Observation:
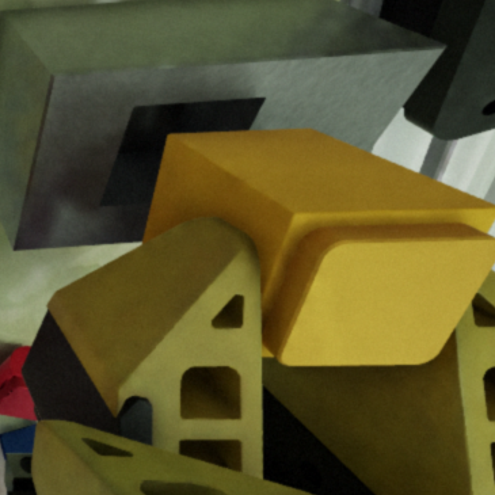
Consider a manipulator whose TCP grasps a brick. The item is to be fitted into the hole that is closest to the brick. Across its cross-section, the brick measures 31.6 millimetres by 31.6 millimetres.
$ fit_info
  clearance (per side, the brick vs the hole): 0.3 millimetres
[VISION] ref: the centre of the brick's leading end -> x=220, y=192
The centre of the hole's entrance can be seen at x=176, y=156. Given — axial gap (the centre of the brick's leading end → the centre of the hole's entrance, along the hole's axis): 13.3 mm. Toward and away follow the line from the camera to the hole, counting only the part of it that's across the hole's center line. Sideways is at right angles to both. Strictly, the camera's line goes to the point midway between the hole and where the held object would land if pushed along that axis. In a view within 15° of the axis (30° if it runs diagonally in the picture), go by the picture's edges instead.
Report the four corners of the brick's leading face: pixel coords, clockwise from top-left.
x=167, y=133, x=311, y=127, x=268, y=245, x=140, y=248

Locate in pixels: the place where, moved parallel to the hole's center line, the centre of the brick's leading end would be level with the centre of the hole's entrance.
x=189, y=160

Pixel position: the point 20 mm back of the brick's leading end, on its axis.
x=280, y=234

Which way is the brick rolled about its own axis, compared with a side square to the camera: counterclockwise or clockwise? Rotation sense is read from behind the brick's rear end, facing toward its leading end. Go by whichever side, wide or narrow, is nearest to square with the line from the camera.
Counterclockwise

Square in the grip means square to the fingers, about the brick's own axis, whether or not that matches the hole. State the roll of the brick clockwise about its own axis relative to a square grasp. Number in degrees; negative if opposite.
-1

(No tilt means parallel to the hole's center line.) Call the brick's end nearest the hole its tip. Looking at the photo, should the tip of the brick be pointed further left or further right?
It should be pointed further right.

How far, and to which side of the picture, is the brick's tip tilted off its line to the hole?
7° to the left

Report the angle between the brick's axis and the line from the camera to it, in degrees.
42°

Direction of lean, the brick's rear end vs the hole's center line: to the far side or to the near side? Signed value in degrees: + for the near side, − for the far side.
12

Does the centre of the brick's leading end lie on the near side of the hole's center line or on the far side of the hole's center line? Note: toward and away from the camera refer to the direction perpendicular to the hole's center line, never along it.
Far side

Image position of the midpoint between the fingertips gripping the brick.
x=320, y=220

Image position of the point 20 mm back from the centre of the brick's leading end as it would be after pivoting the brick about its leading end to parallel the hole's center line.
x=278, y=251

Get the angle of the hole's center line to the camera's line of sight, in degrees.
49°

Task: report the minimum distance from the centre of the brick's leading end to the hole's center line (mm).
4 mm
